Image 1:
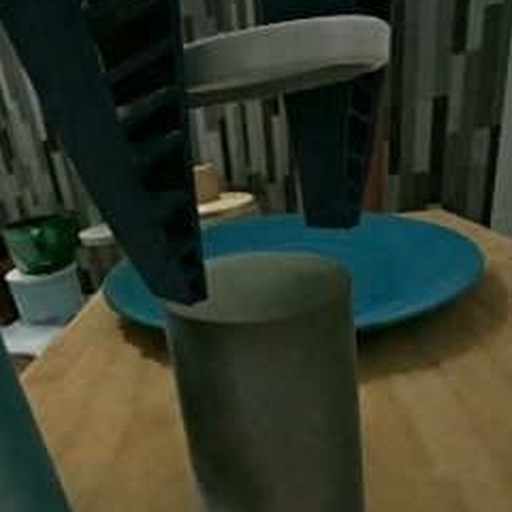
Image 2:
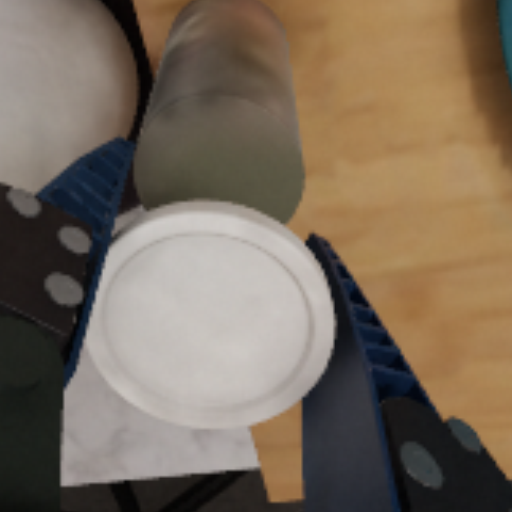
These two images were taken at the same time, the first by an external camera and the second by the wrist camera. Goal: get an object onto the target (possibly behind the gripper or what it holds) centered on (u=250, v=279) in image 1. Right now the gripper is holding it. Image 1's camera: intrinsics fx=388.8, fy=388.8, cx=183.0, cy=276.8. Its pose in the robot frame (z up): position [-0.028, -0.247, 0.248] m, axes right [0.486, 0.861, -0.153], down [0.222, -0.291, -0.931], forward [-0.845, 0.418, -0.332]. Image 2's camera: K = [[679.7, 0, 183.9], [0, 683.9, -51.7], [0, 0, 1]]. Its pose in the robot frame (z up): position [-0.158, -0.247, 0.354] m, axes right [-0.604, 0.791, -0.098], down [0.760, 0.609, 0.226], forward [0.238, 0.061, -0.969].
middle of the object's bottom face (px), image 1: (252, 91)
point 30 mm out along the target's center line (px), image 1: (235, 125)
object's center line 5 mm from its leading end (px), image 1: (249, 59)
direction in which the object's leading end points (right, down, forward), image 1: [0.15, 0.94, 0.32]
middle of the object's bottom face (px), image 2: (207, 305)
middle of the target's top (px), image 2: (217, 175)
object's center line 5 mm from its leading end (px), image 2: (206, 327)
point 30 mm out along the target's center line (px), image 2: (209, 267)
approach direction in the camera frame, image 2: [0.10, -0.23, 0.97]
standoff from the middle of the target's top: 35 mm
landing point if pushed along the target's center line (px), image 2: (217, 190)
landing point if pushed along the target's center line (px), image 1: (268, 279)
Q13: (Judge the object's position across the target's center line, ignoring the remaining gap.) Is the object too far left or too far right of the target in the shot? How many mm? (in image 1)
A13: Right, 4 mm
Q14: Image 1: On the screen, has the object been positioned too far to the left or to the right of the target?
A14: It has been positioned too far to the right.
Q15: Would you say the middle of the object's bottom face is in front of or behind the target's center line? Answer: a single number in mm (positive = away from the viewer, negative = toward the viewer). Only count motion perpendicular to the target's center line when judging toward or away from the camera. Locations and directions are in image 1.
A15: -1
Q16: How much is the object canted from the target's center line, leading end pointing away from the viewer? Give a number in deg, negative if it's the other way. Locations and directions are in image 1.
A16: -0.7
